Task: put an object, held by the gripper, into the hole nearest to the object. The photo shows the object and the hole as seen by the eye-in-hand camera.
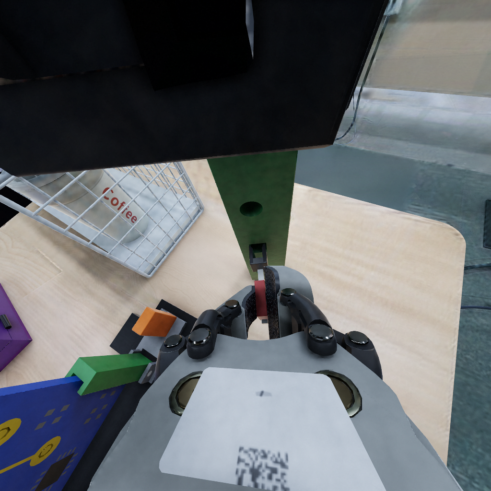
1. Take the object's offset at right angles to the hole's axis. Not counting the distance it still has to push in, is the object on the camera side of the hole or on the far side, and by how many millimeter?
On the camera side, 3.7 mm.

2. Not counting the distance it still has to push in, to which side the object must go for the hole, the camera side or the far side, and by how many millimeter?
To the far side, 3.7 mm.

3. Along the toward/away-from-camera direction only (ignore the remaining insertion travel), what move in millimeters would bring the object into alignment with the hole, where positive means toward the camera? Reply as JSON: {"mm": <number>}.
{"mm": -3.7}
